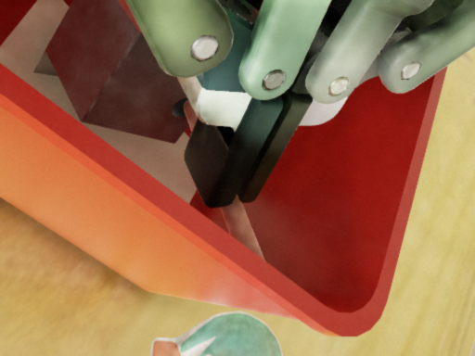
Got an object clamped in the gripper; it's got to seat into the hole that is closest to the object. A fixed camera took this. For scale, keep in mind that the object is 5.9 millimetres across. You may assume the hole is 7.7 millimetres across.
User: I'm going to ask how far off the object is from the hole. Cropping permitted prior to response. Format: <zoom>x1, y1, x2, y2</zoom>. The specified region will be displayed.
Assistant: <zoom>130, 50, 230, 150</zoom>
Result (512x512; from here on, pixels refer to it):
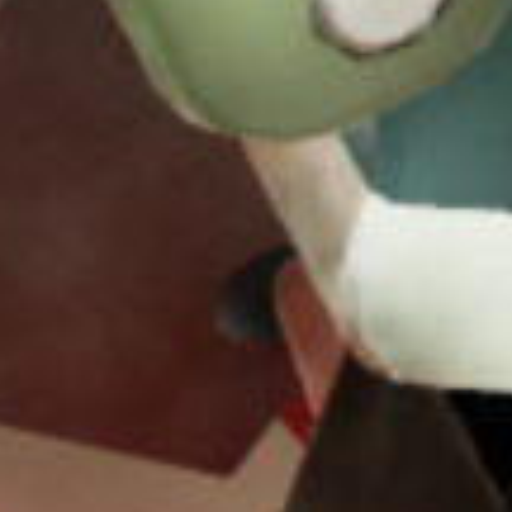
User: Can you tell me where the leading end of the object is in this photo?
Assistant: [312, 267]
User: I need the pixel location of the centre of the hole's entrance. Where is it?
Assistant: [273, 295]
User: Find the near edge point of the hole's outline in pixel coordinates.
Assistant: [248, 260]
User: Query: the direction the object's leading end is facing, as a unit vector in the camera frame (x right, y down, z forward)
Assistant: [-0.33, -0.81, 0.49]
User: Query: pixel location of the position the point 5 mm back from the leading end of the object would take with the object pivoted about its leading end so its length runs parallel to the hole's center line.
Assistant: [349, 319]
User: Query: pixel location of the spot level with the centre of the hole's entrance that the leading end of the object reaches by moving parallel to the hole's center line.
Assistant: [296, 244]
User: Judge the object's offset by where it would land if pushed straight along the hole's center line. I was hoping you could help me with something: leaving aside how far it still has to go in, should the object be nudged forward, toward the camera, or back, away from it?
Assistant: back
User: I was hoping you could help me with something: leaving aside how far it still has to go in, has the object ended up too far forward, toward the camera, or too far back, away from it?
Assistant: forward
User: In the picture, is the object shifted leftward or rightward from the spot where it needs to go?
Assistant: It's shifted rightward.
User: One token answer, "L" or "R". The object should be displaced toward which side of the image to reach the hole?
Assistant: L
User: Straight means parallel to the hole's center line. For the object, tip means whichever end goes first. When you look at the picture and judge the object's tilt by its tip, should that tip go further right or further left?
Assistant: The tip should go further left.
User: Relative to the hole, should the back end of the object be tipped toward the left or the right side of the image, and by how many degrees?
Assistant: Toward the right side, 10.8 degrees
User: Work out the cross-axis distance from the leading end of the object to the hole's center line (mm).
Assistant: 4.0
